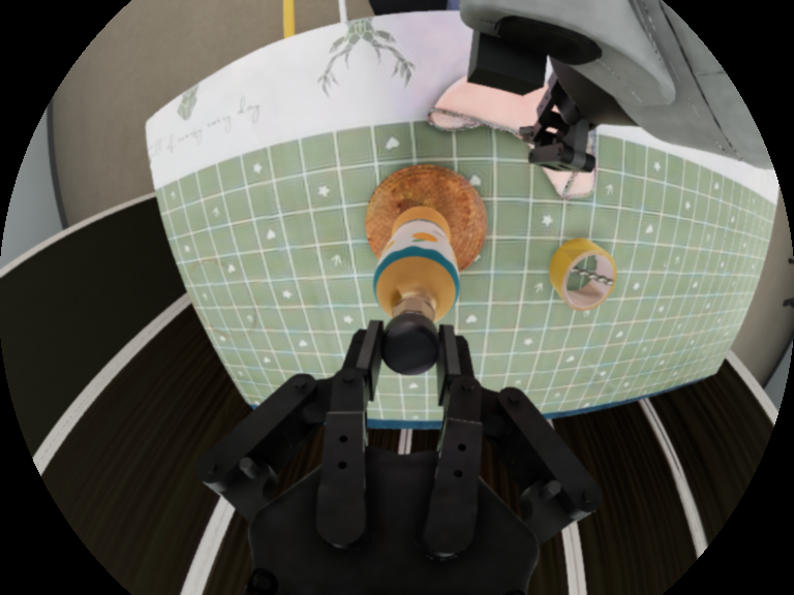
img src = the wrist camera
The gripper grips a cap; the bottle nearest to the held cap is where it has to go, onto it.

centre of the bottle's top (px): [412, 327]
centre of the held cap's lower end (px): [411, 336]
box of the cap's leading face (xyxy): [384, 311, 438, 358]
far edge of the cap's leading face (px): [408, 358]
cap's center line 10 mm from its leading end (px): [410, 345]
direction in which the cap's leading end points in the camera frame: [0.09, -0.34, 0.94]
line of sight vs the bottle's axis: 36°
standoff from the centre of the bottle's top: 7.9 mm
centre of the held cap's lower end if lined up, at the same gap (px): [411, 335]
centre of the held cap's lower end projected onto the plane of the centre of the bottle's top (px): [411, 327]

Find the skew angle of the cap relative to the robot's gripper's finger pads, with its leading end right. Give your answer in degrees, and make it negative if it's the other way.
+1

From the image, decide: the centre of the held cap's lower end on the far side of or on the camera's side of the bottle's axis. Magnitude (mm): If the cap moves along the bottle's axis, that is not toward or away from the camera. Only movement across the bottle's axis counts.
0.3 mm to the far side

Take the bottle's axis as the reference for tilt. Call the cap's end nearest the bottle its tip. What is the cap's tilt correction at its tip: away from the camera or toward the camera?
The tip needs 10° toward the camera.

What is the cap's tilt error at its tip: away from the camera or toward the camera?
The tip is off by 10° away from the camera.
